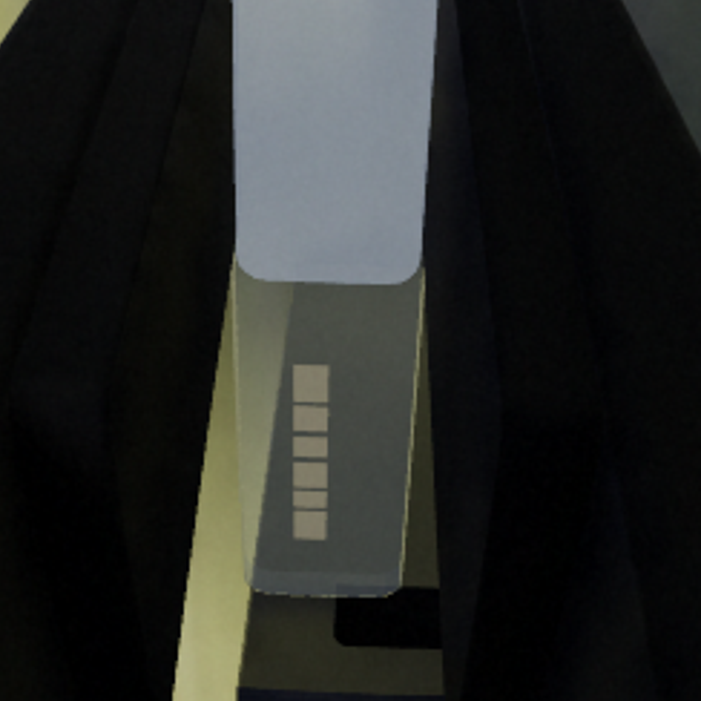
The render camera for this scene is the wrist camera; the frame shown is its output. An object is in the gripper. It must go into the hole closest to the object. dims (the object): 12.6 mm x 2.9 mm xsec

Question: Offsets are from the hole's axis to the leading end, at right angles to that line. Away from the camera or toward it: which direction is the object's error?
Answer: Away from the camera.
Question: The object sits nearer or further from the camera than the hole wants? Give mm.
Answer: Further, 2 mm.
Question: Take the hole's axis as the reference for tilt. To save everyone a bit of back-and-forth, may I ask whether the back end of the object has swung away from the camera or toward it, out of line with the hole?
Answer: Toward
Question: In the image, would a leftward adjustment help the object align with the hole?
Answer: No
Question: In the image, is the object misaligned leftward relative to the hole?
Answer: Yes
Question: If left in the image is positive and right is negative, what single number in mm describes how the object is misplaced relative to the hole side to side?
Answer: +10 mm
